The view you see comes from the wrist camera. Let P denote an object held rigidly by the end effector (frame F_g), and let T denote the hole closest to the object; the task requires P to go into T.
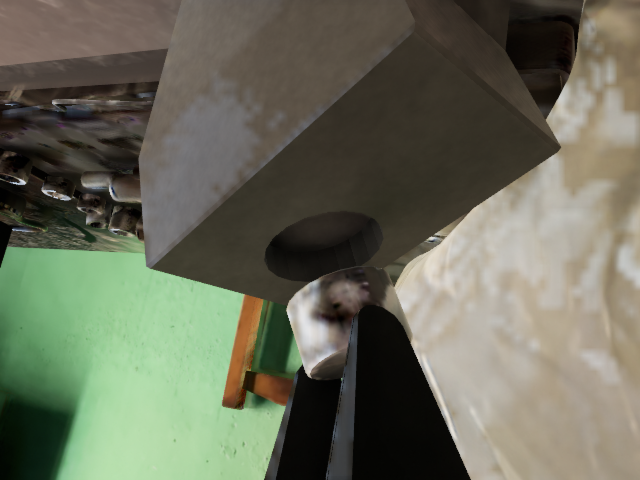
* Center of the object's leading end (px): [337, 291]
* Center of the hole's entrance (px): [324, 249]
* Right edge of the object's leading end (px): [388, 273]
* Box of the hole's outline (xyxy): [264, 211, 383, 281]
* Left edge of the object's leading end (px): [285, 309]
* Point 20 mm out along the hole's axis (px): [350, 345]
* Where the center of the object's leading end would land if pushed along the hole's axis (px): [321, 231]
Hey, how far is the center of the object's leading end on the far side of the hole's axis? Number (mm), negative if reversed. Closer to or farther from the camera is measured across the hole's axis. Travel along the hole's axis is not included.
-6.1
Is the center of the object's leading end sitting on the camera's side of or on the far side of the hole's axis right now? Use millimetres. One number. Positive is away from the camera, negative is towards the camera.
-6.1
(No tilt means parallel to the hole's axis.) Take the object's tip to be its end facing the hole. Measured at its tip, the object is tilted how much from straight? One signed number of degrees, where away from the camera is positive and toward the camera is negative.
-6°
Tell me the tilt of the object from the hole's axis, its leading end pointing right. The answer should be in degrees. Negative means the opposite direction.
-5
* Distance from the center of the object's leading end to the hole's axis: 6.1 mm
